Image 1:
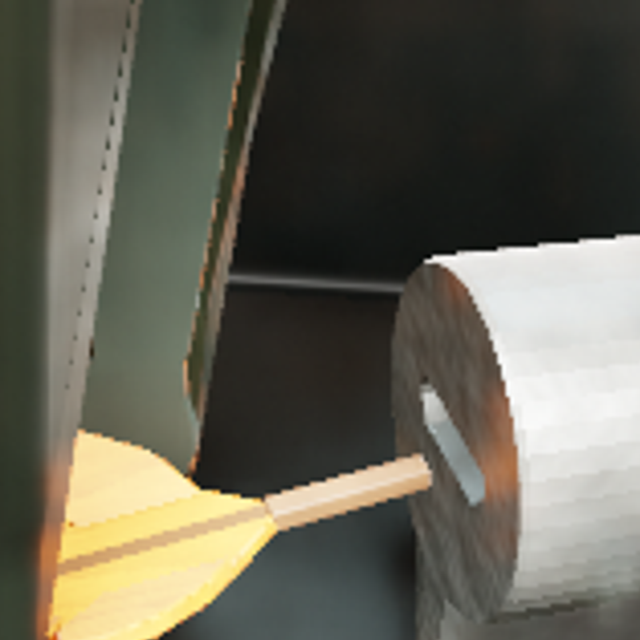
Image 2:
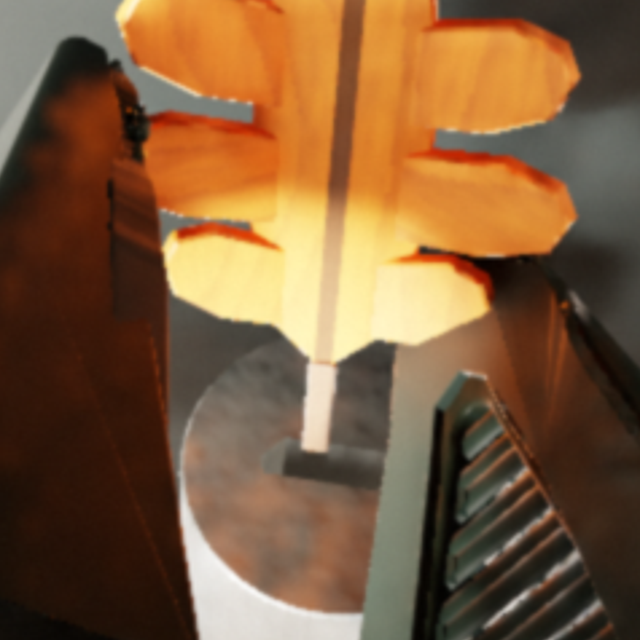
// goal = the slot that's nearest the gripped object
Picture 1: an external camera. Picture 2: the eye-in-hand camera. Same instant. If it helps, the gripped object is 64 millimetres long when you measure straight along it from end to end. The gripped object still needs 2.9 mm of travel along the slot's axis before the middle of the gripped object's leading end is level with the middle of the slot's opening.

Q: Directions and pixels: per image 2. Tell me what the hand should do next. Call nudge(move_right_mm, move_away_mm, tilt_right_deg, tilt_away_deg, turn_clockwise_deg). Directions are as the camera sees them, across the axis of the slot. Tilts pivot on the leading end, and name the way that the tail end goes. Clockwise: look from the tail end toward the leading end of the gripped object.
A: nudge(2.4, -0.3, 1, -9, 0)
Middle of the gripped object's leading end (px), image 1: [426, 470]
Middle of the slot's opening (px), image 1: [451, 444]
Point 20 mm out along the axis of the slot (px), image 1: [204, 479]
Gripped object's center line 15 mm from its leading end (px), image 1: [242, 522]
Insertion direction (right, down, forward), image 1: [0.91, -0.17, 0.37]
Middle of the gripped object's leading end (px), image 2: [316, 444]
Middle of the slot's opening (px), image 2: [339, 464]
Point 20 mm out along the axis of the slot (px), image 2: [355, 359]
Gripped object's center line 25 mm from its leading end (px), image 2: [331, 266]
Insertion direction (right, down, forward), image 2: [-0.06, 0.60, 0.80]
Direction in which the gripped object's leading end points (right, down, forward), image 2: [-0.06, 0.72, 0.69]
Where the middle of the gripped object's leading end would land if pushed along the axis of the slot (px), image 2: [314, 458]
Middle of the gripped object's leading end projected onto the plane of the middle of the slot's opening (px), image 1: [461, 465]
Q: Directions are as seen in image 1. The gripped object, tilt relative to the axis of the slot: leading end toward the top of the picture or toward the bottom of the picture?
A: Up
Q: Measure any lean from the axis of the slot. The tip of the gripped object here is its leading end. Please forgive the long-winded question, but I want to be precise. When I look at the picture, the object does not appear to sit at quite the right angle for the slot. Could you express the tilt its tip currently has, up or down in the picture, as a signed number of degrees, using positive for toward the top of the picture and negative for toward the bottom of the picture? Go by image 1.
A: +7°
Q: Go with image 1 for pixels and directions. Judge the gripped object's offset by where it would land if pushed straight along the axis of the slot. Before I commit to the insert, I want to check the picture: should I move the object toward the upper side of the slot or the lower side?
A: Move it toward the upper side in the picture.
